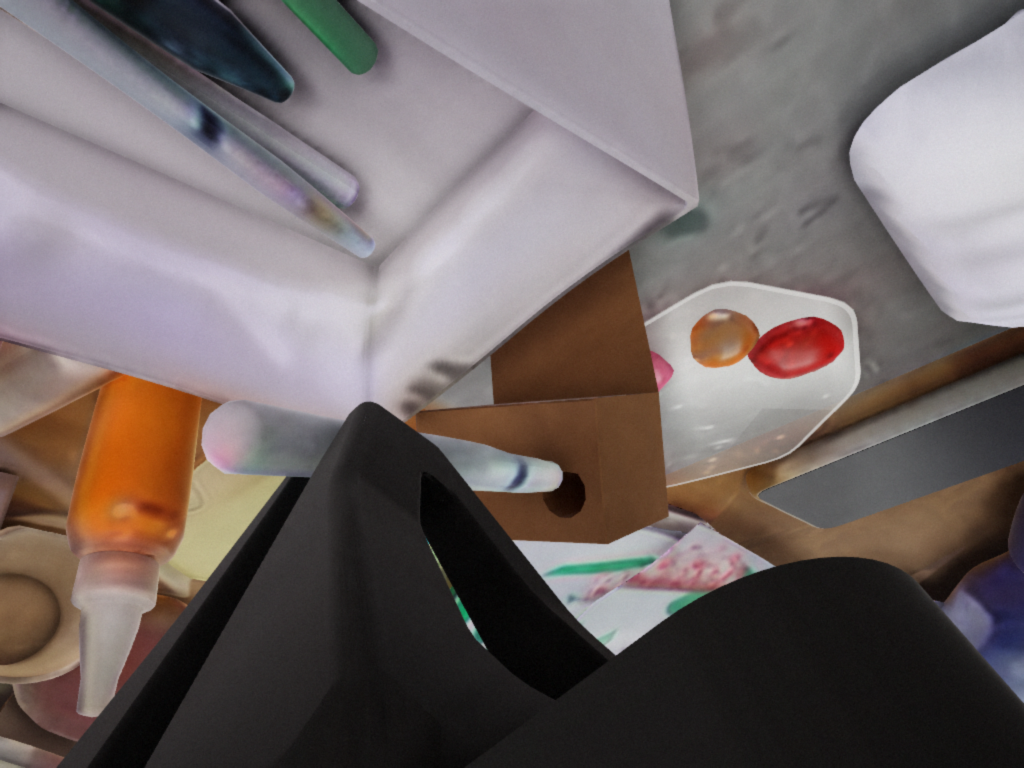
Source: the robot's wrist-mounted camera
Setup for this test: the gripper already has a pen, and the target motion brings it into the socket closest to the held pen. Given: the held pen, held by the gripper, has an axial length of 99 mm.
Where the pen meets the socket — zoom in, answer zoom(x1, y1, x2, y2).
zoom(440, 370, 650, 580)
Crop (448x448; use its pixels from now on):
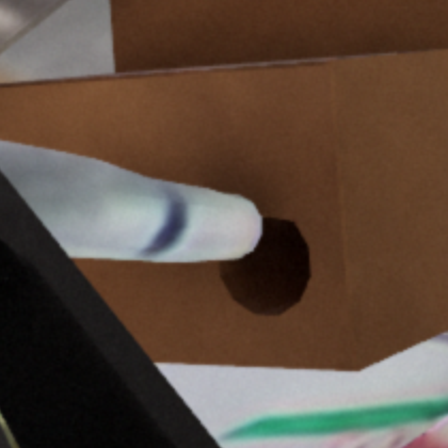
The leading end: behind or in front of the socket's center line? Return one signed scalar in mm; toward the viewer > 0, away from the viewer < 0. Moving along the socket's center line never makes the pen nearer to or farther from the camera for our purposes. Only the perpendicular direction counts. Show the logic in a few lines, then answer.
Leading end at (237, 227), socket at (263, 261)
Gap along the axis ≈ 1.7 mm
Pushed straight in, it lands at (245, 224)
Its miss has a component of 7.1 px away from the viewer
Scale that way ≈ 8.21 px/mm
Offset = 7.1 / 8.21 = 0.9 mm
Answer: -0.9
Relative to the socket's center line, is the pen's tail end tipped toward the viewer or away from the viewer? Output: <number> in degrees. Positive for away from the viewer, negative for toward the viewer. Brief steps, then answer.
Leading end at (237, 227)
30 mm back along its center line: (114, 212)
If it were straight, that would be at (67, 270)
The difference has a component of 54.9 px toward the viewer
At about 9.16 px/mm, that's 54.9 / 9.16 = 6.0 mm
Its tail end leans asin(6.0 / 30) = 12° that way, so its leading end points away from the viewer
Answer: -12
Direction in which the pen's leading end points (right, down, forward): [0.40, 0.15, 0.90]
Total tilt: 14 degrees
